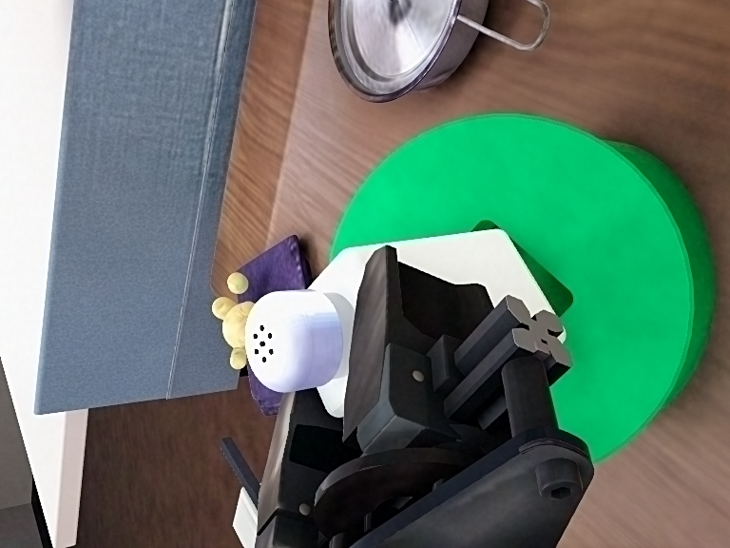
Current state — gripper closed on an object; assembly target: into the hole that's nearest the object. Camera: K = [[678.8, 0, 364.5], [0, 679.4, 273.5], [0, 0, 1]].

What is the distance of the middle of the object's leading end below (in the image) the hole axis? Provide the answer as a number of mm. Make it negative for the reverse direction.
2
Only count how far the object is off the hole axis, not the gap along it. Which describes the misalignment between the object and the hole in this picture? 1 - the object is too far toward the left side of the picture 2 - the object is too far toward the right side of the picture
2
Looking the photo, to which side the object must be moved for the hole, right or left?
Left
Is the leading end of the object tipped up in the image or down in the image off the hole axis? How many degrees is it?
0 degrees
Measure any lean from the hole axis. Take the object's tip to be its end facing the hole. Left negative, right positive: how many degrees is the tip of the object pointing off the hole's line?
25°
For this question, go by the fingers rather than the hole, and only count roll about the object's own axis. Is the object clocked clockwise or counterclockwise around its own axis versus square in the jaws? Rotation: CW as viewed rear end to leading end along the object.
Clockwise
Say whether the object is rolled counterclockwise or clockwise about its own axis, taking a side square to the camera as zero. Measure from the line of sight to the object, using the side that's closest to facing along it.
Counterclockwise
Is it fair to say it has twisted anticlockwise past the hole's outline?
No
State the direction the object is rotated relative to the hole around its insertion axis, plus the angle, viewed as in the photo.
clockwise, 11°
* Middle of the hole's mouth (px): (489, 300)
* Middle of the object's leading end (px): (495, 314)
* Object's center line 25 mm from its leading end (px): (433, 322)
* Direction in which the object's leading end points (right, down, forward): [0.75, -0.04, 0.66]
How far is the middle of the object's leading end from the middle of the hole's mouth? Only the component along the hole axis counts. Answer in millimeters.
Unclear when looking along the axis: roughly 1 to 23 mm. A look from the side would help.
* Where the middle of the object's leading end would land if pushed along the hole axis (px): (508, 308)
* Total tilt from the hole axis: 25 degrees
